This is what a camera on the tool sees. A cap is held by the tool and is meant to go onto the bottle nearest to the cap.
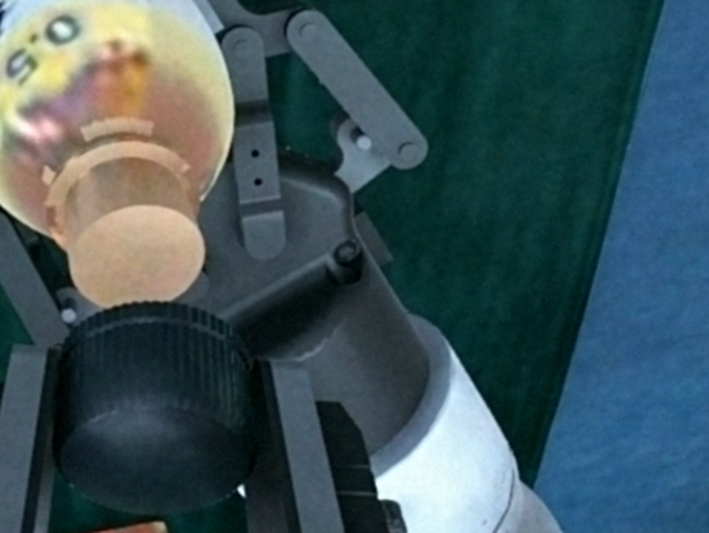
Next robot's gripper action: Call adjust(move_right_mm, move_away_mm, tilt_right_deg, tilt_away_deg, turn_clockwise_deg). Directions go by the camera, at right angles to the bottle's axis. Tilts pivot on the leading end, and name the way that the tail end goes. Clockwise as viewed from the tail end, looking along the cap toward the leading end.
adjust(2.0, -0.3, 11, -2, 0)
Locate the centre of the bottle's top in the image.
(138, 260)
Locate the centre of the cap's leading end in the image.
(153, 366)
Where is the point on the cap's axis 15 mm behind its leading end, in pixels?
(154, 451)
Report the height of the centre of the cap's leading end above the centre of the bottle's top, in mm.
24.3 mm
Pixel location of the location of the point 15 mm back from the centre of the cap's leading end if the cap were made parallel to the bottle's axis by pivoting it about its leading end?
(173, 446)
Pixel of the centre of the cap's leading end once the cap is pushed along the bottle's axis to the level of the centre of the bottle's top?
(127, 264)
